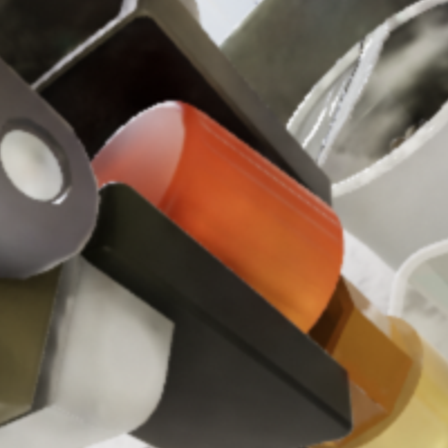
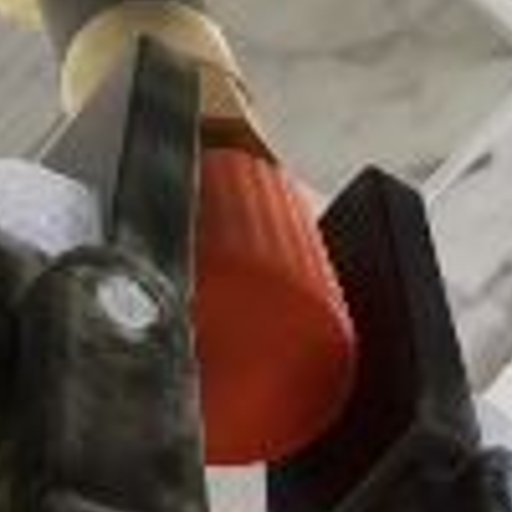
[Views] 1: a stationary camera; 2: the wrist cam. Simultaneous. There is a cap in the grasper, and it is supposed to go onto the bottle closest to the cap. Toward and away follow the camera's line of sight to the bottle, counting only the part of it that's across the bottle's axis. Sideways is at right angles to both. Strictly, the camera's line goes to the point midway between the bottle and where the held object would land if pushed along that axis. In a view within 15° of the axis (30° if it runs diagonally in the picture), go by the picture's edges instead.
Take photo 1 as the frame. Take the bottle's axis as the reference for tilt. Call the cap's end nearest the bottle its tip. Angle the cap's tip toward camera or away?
toward

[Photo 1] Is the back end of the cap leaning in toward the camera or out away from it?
toward

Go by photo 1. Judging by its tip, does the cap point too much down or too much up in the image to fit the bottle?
up

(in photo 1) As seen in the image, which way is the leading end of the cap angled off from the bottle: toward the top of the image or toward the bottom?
top
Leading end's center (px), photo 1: (261, 284)
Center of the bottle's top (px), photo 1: (289, 332)
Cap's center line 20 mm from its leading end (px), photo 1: (133, 188)
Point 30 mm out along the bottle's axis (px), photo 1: (102, 170)
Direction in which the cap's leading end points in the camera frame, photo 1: [0.70, 0.48, 0.53]
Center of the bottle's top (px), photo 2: (192, 187)
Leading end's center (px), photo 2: (207, 246)
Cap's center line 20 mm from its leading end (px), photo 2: (222, 377)
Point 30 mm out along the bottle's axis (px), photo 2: (265, 385)
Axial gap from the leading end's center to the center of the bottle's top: 7.4 mm
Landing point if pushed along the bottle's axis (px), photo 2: (192, 204)
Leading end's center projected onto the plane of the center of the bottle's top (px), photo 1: (302, 320)

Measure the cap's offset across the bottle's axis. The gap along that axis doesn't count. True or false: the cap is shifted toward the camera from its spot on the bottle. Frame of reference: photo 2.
False

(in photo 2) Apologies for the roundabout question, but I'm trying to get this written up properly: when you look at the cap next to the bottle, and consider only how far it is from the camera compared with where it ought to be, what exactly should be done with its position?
Move it closer to the camera
